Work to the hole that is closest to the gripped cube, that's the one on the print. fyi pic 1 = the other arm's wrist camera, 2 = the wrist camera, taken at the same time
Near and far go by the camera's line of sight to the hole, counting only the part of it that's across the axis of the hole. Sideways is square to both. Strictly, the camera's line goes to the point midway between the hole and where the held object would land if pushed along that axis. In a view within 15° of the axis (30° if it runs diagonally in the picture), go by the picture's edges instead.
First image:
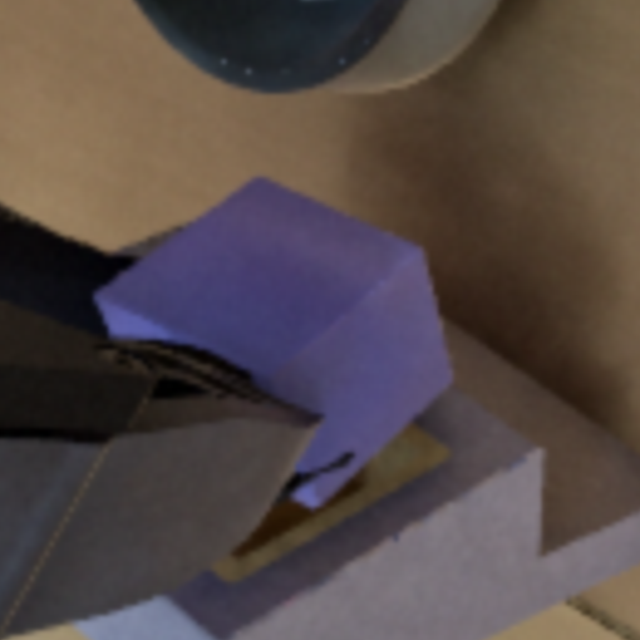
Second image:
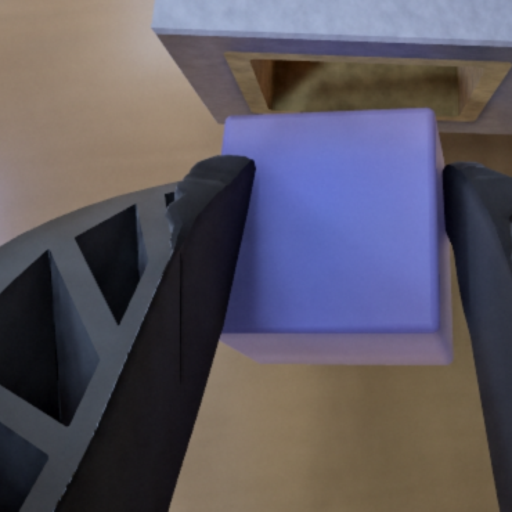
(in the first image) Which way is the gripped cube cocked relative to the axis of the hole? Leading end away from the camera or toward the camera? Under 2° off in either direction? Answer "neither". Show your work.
If it were straight, the gripped cube would be seen about 48° from end-on
It's seen about 43° from end-on
Its tail end leans 48 - 43 = 5° toward the camera, so its leading end points away from the camera
Final answer: Away

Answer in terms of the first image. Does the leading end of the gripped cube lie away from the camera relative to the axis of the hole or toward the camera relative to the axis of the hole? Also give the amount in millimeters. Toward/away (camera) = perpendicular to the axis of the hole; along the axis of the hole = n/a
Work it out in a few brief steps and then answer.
The first image: leading end at (308, 405), hole at (264, 449)
The second image: leading end at (344, 146), hole at (365, 91)
Let g be the gap along the axis, d the offset away from the first image's camera, and s the offset to the right in the first image
s ≈ 6.1 mm
In the first image it looks 5.6 mm out along the axis: 0.72 g + 0.69 d - 0.01 s = 5.6
In the second image it looks -2.9 mm across the axis (right is positive): 0.83 d - 0.55 s = -2.9
Solving: g = 7.3 mm, d = 0.5 mm
Final answer: 0.5 mm away

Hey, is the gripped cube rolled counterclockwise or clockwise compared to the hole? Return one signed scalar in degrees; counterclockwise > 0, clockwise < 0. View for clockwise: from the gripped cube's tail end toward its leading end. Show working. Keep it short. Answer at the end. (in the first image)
Across its leading end, its midline runs from (232, 472) to (378, 343)
Matched to the hole, that would run from (220, 464) to (390, 350)
So it's rolled about 10° counterclockwise
Final answer: +10

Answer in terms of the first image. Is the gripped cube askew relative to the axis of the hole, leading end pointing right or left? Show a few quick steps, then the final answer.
Leading end at (308, 405)
20 mm back along its center line: (277, 312)
If it were straight, that would be at (302, 300)
The difference has a component of 25.5 px left
At about 8.1 px/mm, that's 25.5 / 8.1 = 3.1 mm
Its tail end leans asin(3.1 / 20) = 9° that way, so its leading end points right
Final answer: Right

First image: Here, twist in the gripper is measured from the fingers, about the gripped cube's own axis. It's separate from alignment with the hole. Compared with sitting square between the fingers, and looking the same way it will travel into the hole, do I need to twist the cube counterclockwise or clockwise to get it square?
clockwise

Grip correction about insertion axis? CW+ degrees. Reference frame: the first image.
+10°
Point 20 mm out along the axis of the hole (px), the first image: (255, 346)
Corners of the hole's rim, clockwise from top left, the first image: (94, 444), (288, 351), (424, 453), (236, 561)
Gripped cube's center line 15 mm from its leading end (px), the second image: (340, 246)
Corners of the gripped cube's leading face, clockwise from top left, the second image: (224, 113), (434, 104), (447, 174), (272, 179)
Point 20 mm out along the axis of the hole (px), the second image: (360, 230)
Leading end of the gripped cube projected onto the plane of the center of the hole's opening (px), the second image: (346, 99)
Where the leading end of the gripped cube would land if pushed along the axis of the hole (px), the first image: (310, 441)

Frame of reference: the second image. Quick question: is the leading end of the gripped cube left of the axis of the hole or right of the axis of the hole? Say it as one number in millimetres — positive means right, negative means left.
-2.9

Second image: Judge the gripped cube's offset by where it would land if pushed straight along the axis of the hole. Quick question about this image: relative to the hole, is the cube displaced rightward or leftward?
It's displaced leftward.
